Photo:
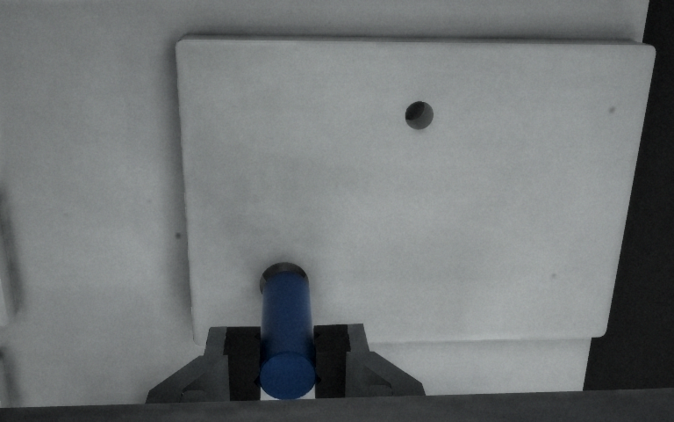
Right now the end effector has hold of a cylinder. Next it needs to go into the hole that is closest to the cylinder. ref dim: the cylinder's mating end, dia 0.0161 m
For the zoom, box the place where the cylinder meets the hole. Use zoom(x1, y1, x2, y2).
zoom(180, 232, 370, 422)
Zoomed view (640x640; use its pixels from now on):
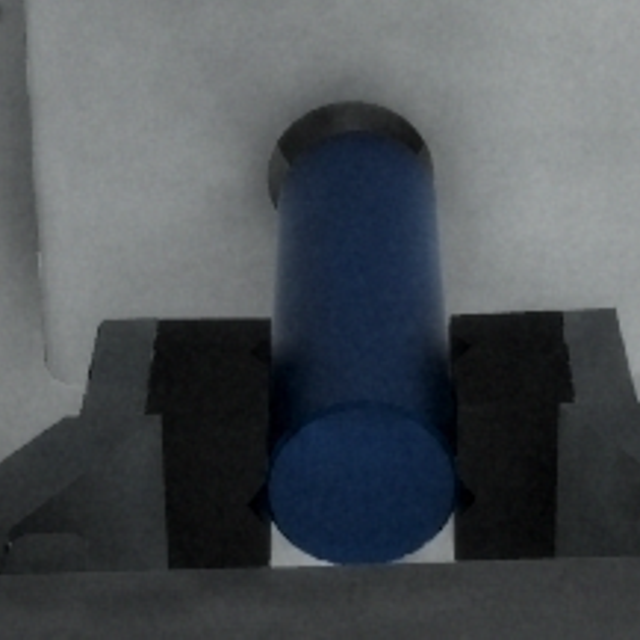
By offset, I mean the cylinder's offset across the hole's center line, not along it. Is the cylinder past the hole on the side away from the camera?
Yes
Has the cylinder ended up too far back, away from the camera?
Yes
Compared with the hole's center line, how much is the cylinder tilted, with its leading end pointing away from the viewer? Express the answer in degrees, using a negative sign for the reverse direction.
0
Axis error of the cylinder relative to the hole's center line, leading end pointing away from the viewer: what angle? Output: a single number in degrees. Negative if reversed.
0
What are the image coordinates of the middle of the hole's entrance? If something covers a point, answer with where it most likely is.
[351, 178]
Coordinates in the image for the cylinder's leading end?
[357, 199]
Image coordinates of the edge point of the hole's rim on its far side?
[351, 252]
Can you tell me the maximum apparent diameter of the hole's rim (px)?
164 px
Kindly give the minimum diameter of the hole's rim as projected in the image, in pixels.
148 px
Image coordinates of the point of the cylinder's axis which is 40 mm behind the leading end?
[359, 416]
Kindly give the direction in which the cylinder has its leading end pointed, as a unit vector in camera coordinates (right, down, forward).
[-0.07, -0.35, 0.93]
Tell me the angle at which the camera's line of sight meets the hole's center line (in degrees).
26°
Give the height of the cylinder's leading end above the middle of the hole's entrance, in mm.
1.4 mm
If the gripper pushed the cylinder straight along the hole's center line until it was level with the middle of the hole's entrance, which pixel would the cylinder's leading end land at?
[357, 193]
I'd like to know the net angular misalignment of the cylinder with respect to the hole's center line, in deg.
0°
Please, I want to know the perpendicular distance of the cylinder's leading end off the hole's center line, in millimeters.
1.9 mm
